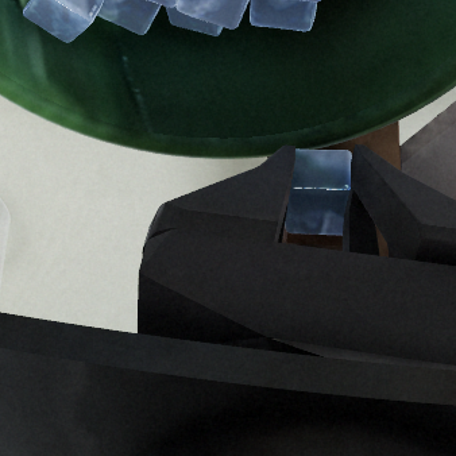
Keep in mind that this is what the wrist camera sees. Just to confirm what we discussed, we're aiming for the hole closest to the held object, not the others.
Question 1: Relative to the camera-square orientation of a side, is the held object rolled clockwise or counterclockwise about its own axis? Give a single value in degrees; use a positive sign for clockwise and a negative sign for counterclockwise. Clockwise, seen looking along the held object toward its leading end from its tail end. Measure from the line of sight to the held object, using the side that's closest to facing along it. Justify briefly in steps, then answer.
Across its leading end, its midline runs from (287, 213) to (351, 215)
Square to the camera, that would run from (287, 214) to (351, 214)
So it's rolled about 2° clockwise
Answer: +2

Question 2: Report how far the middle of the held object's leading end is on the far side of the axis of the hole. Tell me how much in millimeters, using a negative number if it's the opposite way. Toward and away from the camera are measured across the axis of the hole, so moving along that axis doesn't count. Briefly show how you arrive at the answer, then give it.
Leading end at (319, 214), hole at (319, 218)
Gap along the axis ≈ 2.0 mm
Pushed straight in, it lands at (319, 218)
Its miss has a component of 0.6 px toward the camera
Scale that way ≈ 2.67 px/mm
Offset = 0.6 / 2.67 = 0.2 mm
Answer: -0.2

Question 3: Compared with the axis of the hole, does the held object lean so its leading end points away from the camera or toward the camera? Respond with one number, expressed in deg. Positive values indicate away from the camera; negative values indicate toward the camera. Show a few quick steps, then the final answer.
If it were straight, the held object would be seen about 40° from end-on
It's seen about 45° from end-on
Its tail end leans 45 - 40 = 5° away from the camera, so its leading end points toward the camera
Answer: -5

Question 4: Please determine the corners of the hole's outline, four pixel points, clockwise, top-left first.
(288, 191), (353, 195), (352, 246), (282, 242)

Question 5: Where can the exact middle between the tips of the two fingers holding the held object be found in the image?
(321, 165)

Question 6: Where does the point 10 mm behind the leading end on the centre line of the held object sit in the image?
(319, 189)

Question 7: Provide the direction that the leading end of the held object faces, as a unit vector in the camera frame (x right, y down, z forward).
[0.00, 0.66, 0.75]

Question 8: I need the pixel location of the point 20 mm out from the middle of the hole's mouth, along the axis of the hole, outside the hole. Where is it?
(321, 170)

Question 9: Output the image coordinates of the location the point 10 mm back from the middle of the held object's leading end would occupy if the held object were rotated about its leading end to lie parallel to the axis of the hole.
(320, 191)

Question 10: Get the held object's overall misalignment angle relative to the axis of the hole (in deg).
5
